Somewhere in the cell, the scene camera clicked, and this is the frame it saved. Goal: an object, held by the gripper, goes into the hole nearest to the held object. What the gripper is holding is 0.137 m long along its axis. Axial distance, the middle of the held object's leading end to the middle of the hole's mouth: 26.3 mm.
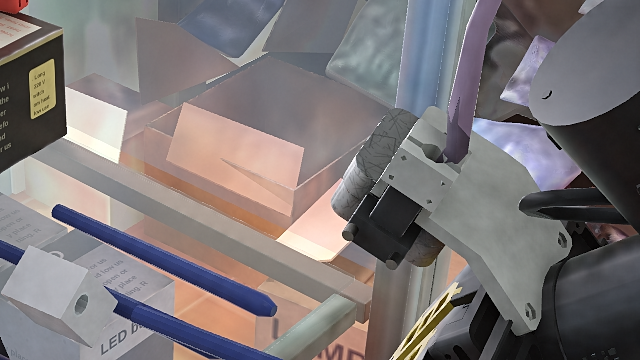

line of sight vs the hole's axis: 60°
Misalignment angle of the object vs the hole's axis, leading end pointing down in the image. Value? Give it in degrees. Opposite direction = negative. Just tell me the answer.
1
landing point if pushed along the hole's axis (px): (84,292)
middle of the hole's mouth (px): (81,304)
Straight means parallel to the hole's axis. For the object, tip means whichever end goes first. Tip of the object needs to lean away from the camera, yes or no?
Yes
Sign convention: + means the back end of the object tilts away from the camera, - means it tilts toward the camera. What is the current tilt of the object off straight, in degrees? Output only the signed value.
+4
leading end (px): (135,314)
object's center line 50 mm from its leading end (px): (241,355)
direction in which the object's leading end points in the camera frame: [-0.90, -0.31, 0.30]
